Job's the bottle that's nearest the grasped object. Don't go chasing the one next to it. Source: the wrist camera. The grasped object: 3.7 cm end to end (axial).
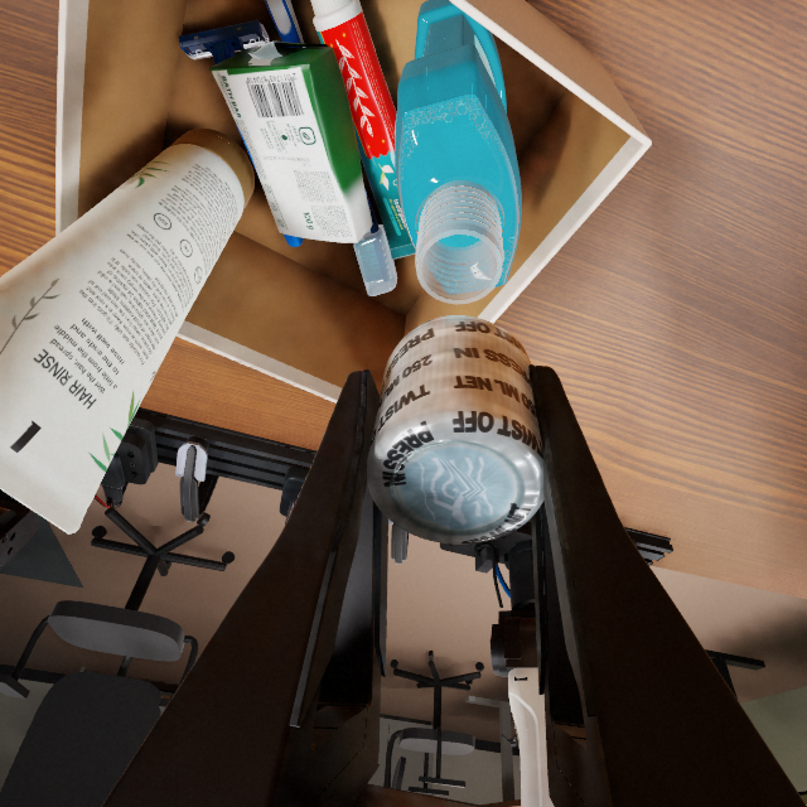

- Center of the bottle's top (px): (458, 269)
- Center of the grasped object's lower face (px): (457, 374)
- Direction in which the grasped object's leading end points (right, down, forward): [0.10, -0.59, 0.80]
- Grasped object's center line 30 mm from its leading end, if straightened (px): (455, 485)
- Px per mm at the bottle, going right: 3.7

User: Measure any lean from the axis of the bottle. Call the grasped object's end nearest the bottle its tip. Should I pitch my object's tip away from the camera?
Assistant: No.

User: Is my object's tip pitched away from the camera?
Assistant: Yes.

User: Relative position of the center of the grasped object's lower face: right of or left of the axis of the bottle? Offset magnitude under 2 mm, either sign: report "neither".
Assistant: neither
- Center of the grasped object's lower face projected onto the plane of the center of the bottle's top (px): (459, 279)
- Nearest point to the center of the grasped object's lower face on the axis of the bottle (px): (457, 364)
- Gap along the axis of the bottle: 0.038 m

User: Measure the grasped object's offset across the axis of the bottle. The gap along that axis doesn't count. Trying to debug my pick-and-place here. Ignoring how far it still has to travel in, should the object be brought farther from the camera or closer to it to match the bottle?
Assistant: Closer

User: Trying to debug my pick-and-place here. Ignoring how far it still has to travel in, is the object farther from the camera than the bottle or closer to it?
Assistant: Farther
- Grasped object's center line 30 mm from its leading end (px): (455, 464)
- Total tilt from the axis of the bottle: 11°
